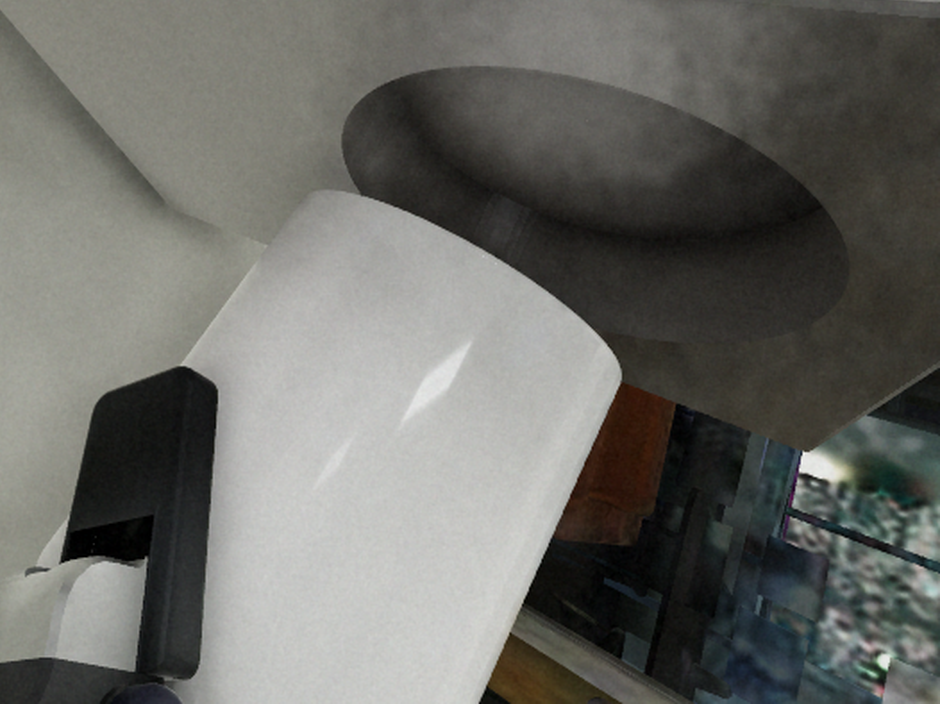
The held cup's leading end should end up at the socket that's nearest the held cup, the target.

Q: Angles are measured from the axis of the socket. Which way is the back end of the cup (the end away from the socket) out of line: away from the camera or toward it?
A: Away from the camera
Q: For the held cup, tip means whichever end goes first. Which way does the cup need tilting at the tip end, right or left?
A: Left
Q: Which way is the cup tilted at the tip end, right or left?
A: Right
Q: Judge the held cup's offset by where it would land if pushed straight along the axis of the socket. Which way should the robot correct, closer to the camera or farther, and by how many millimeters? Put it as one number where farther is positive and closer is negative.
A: -25.6 mm
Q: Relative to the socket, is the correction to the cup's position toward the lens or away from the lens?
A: Toward the lens
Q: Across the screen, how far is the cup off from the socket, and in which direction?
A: 10.7 mm to the left
